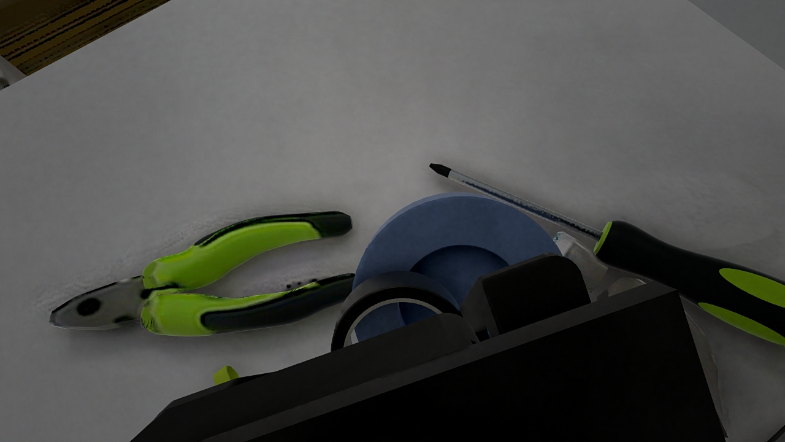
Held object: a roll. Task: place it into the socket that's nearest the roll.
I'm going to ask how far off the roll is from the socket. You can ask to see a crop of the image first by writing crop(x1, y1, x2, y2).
crop(260, 72, 630, 442)
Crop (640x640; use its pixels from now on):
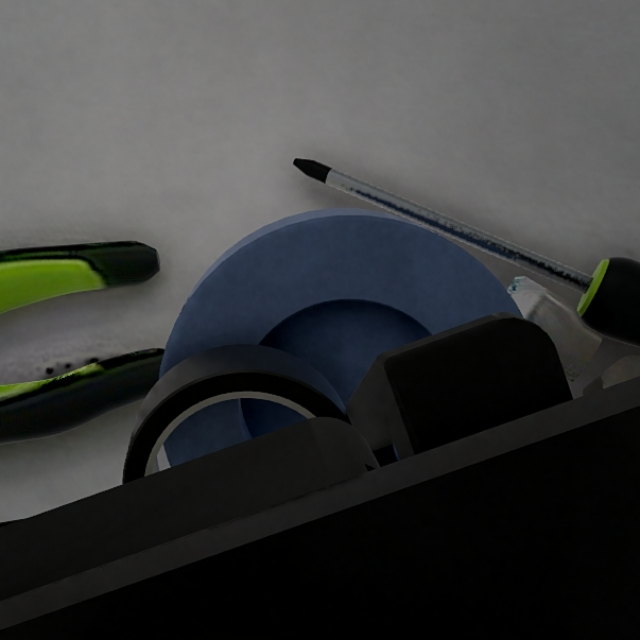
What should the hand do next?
Tilt the roll's tail end 4° left and 2° toward the camera, pivoting on its leading end. Move the roll 25 mm right and 6 mm toward the camera. Then guide it straight in.
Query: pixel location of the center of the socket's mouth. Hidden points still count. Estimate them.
(348, 406)
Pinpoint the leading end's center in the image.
(242, 450)
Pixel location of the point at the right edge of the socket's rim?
(459, 396)
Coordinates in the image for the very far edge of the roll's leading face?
(253, 550)
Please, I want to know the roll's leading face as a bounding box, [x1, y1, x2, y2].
[131, 344, 352, 550]
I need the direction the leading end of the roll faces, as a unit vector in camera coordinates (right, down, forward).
[-0.02, -0.19, 0.98]
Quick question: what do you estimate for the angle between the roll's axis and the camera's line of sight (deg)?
25°
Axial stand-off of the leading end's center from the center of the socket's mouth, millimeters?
7 mm
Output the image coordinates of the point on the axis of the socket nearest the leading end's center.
(351, 416)
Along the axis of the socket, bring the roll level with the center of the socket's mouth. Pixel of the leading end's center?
(243, 439)
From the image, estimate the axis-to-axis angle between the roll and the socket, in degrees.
5°
